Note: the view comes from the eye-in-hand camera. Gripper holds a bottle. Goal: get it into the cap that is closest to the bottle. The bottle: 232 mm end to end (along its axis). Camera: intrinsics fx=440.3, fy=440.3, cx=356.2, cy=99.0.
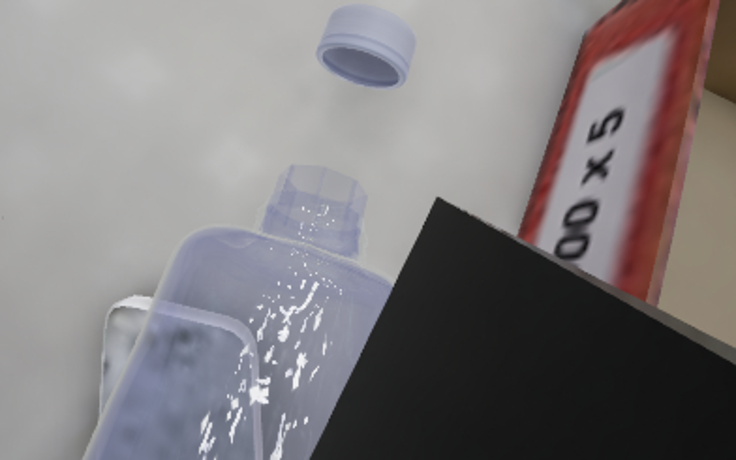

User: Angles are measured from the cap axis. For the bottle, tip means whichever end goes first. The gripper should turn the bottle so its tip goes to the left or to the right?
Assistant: So the tip goes to the right.

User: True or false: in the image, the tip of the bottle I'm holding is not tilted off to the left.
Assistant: False

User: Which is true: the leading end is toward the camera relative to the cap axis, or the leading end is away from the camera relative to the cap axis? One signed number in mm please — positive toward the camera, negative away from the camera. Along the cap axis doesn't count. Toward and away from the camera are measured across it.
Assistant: 6.1

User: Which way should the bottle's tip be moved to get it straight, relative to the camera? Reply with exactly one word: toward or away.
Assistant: toward
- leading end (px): (323, 184)
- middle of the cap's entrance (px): (360, 68)
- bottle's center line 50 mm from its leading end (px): (262, 393)
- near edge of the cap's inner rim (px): (365, 51)
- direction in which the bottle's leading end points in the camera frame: [0.23, -0.81, 0.54]
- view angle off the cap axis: 67°
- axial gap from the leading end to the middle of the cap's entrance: 39.8 mm
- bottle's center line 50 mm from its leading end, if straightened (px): (259, 382)
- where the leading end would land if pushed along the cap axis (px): (364, 61)
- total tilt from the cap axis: 14°
